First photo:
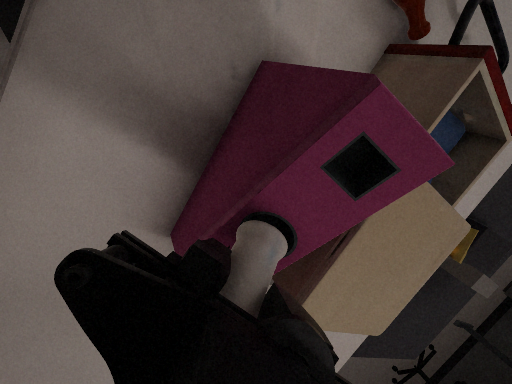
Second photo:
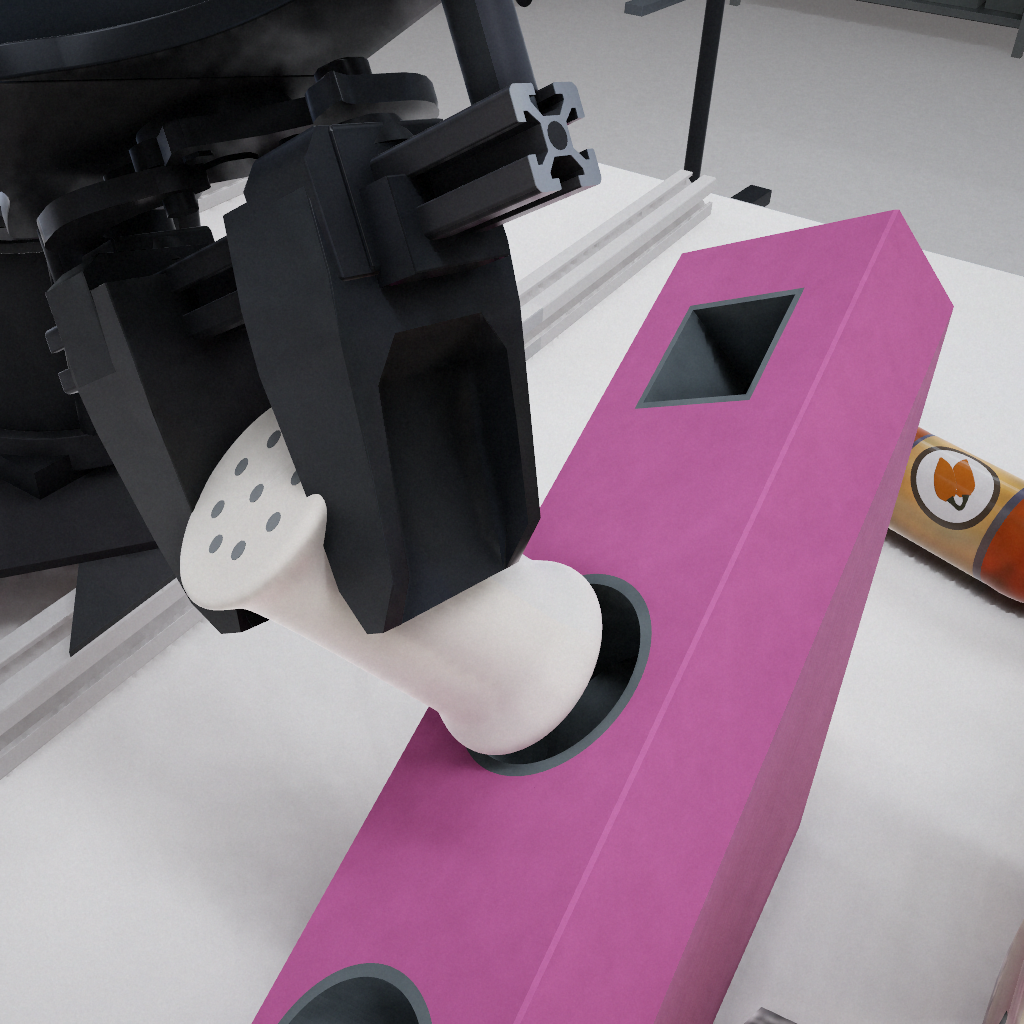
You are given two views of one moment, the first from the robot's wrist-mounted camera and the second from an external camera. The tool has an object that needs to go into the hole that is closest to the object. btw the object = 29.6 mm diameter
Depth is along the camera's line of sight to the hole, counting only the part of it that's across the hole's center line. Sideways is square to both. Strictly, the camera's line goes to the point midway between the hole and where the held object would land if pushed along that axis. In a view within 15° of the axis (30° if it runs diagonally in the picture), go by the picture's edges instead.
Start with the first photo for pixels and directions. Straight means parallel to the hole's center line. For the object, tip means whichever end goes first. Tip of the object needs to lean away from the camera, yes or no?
Yes
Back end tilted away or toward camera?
away
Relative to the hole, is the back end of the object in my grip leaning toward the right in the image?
No
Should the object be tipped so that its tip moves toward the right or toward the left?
Its tip should move toward the left.
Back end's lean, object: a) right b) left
b
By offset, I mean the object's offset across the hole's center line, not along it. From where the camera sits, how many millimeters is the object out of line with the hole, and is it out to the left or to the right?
2.1 mm, to the left
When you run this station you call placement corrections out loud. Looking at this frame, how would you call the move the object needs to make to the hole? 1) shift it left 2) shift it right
2
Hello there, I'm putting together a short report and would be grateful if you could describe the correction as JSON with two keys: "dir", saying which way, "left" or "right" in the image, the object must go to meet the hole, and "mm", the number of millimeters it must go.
{"dir": "right", "mm": 2.1}
